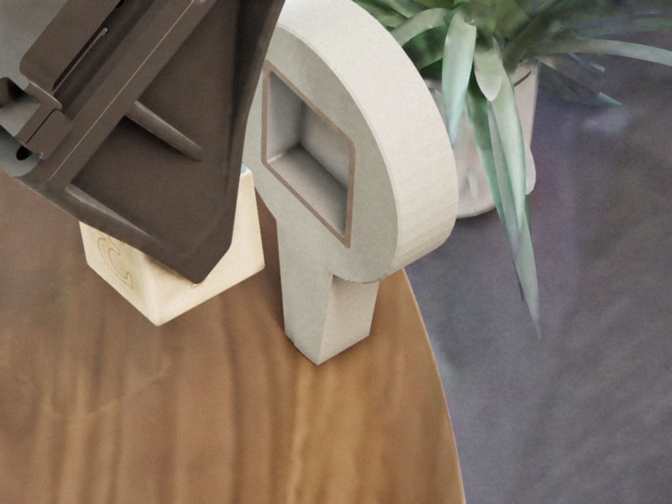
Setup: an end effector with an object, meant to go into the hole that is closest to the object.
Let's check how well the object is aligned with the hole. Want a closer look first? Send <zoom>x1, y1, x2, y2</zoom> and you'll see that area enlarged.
<zoom>50, 0, 390, 340</zoom>
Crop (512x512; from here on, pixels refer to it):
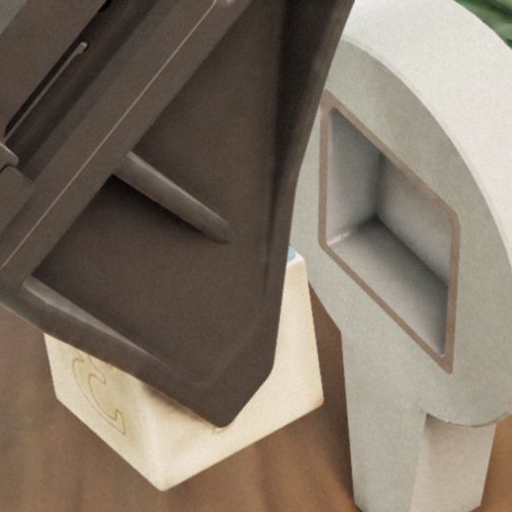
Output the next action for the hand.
Twist the object 10° clockwise, as seen from its tail end. Move the object 2.1 mm toward the bottom of the picture and 2.1 mm nearer to the camera. Then push it straight in.
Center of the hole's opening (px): (386, 231)
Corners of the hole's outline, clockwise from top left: (328, 102), (452, 214), (444, 360), (325, 248)
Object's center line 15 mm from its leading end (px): (179, 327)
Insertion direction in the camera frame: [0.78, -0.44, 0.44]
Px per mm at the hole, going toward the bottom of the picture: 6.5
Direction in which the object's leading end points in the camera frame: [0.79, -0.44, 0.43]
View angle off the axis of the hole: 63°
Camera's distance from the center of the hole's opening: 57.1 cm
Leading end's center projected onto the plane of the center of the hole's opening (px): (375, 222)
